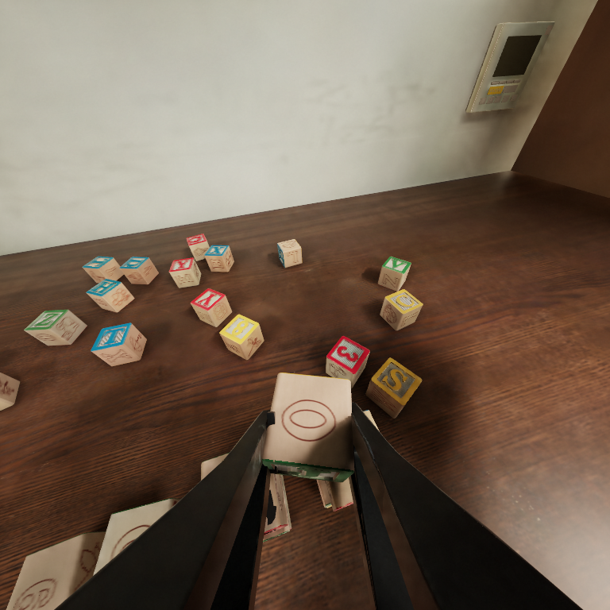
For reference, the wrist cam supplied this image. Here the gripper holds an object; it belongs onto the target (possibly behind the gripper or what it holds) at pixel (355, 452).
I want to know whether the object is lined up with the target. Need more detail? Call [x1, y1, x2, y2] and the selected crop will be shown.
[150, 300, 460, 610]
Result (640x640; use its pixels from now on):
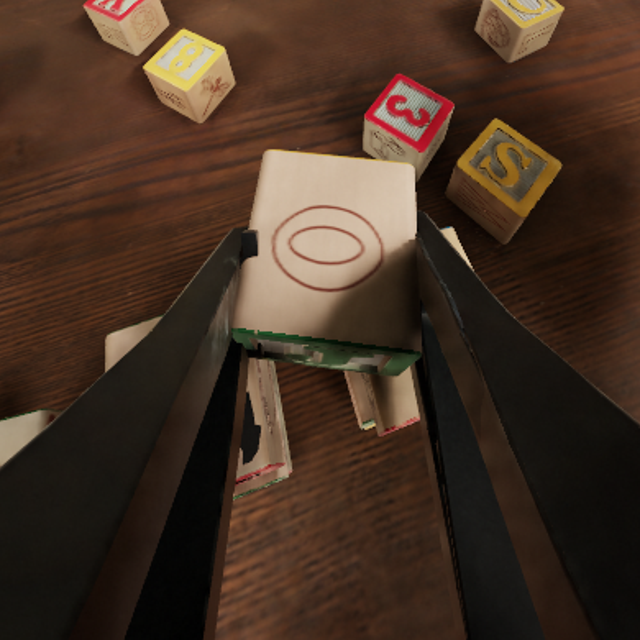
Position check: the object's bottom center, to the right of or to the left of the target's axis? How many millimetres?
Left, 20 mm
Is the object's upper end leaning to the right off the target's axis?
Yes
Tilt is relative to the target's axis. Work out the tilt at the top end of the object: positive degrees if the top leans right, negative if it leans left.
+3°
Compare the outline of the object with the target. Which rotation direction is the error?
Clockwise
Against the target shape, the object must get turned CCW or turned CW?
CCW
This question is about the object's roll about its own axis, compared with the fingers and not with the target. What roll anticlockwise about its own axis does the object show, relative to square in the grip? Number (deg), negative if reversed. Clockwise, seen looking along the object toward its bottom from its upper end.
-8
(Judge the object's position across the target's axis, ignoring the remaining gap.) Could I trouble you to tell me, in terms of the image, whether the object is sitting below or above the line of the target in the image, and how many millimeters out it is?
Above, 6 mm
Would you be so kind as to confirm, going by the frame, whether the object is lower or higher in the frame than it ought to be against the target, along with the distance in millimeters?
Higher, 6 mm
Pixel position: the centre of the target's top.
[423, 315]
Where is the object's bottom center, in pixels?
[328, 281]
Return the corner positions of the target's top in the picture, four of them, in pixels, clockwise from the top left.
[337, 262], [452, 223], [525, 376], [387, 434]
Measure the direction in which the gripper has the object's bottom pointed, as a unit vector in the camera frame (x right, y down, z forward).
[-0.01, 0.69, 0.72]
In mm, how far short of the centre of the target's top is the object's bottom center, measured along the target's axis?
Can't tell exactly when looking along the axis: about 0 to 10 mm. A look from the side would help.
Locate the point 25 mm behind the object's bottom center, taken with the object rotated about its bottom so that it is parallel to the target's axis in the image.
[324, 243]
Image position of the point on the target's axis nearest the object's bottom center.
[425, 311]
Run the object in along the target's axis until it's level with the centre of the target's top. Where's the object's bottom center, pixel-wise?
[329, 285]
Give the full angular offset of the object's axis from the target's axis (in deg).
3 degrees
